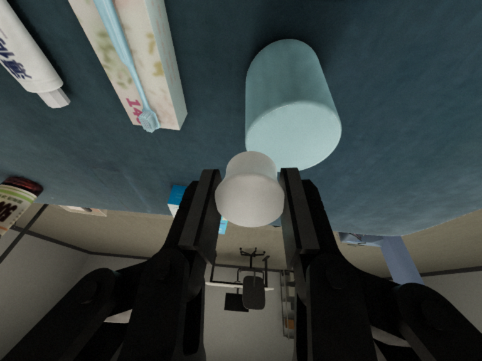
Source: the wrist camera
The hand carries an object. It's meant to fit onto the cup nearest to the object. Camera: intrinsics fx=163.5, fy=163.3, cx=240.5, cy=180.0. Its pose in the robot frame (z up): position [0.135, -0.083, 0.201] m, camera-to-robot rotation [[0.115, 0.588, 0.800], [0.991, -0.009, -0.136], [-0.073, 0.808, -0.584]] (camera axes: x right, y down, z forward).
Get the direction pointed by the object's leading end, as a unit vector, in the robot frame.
[0.32, -0.02, -0.95]
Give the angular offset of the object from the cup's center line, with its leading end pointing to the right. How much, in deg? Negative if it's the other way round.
-3
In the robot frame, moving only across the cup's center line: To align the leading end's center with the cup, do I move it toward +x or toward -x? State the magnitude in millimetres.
+x, 18.9 mm
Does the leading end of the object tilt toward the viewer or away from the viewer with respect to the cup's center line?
away
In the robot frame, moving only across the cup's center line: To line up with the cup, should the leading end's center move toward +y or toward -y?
+y
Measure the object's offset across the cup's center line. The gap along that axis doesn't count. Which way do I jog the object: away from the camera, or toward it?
away
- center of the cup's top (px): (290, 144)
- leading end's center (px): (251, 174)
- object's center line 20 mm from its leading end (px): (249, 199)
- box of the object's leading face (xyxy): [226, 151, 277, 194]
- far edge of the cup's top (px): (289, 172)
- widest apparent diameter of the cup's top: 99 px
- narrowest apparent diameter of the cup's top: 70 px
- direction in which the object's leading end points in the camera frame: [0.09, -0.58, 0.81]
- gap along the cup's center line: 44.1 mm
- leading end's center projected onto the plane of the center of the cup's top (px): (253, 125)
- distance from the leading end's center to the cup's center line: 33.4 mm
